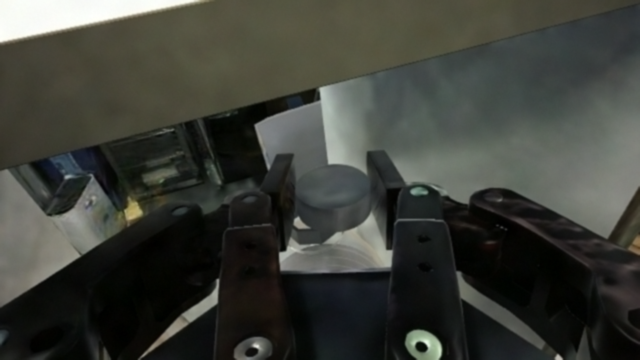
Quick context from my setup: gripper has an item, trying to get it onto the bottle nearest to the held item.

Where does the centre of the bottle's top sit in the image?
[310, 210]
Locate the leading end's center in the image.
[334, 207]
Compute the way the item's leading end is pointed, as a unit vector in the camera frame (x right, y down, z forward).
[0.09, 0.82, 0.57]
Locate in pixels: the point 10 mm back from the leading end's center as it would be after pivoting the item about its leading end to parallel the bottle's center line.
[332, 188]
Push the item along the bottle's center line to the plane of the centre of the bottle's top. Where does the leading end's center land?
[335, 214]
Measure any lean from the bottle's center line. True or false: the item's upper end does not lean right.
false
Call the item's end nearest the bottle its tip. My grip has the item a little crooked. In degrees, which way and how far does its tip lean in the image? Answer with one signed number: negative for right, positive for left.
2.1°
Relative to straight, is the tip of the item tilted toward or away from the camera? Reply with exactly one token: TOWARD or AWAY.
TOWARD
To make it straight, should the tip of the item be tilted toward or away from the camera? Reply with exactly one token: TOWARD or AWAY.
AWAY
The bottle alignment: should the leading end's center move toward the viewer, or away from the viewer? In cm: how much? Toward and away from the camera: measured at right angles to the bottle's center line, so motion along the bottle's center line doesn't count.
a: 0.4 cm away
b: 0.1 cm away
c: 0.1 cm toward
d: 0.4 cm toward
a
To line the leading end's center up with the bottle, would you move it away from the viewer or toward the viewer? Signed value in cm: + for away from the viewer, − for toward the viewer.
+0.4
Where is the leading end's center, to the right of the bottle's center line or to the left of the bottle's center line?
Right
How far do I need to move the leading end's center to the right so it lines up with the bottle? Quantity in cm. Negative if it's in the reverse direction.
-0.9
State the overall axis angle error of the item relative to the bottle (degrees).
6.6
